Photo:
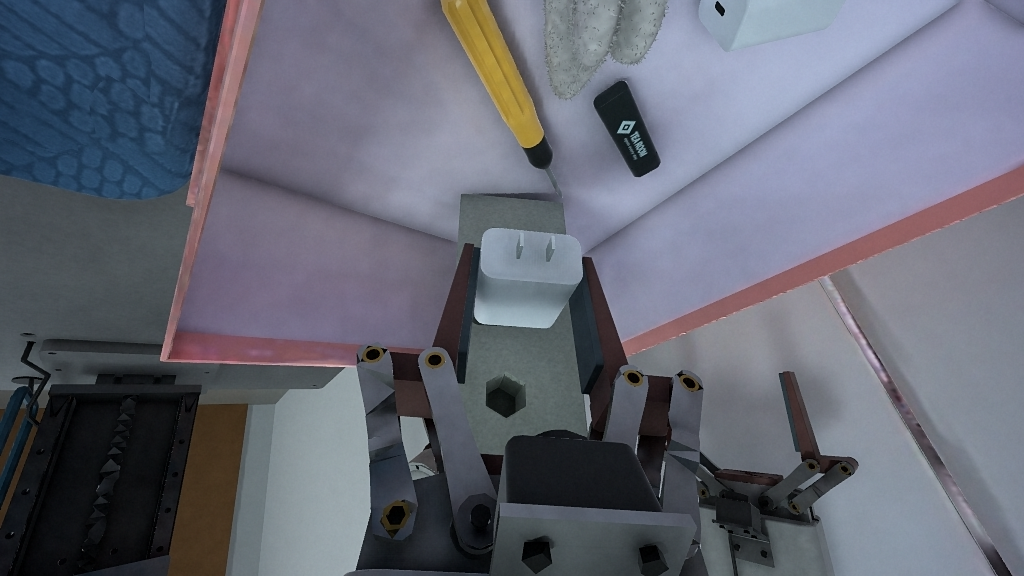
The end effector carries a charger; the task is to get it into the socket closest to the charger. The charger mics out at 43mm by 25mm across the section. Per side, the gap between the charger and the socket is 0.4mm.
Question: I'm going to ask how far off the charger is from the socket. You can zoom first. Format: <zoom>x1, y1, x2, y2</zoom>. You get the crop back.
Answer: <zoom>400, 210, 590, 400</zoom>
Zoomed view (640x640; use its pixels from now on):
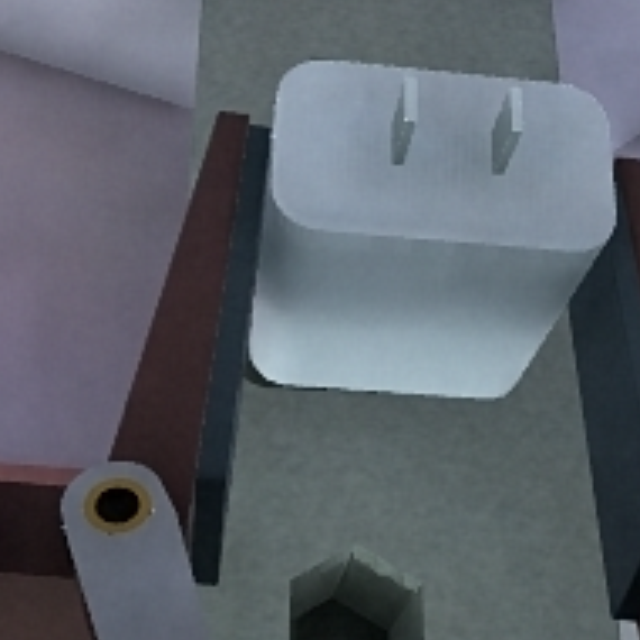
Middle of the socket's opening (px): x=354, y=327
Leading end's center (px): x=386, y=321
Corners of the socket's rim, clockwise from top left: x=239, y=260, x=466, y=273, x=473, y=396, x=234, y=386
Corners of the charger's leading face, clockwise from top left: x=256, y=242, x=514, y=263, x=520, y=403, x=247, y=384
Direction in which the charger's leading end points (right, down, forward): [-0.14, 0.46, 0.88]
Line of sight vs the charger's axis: 26 deg
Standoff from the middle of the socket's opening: 0.0302 m
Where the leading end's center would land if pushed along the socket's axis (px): x=360, y=395
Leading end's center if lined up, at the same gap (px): x=378, y=247
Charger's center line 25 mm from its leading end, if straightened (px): x=413, y=244

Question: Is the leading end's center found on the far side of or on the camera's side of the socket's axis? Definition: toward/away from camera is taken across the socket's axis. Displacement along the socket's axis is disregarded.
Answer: Camera's side

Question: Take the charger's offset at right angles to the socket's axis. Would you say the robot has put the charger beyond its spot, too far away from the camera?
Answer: No

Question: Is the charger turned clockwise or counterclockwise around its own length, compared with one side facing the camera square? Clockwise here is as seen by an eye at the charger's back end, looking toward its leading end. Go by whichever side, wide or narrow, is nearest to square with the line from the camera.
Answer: Counterclockwise

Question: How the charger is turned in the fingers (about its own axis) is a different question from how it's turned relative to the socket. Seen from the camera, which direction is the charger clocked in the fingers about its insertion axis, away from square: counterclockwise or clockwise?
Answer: counterclockwise

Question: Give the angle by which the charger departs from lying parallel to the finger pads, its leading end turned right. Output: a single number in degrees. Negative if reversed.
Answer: -2

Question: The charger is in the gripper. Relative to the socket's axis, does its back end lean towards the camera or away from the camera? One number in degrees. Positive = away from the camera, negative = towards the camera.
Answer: -1
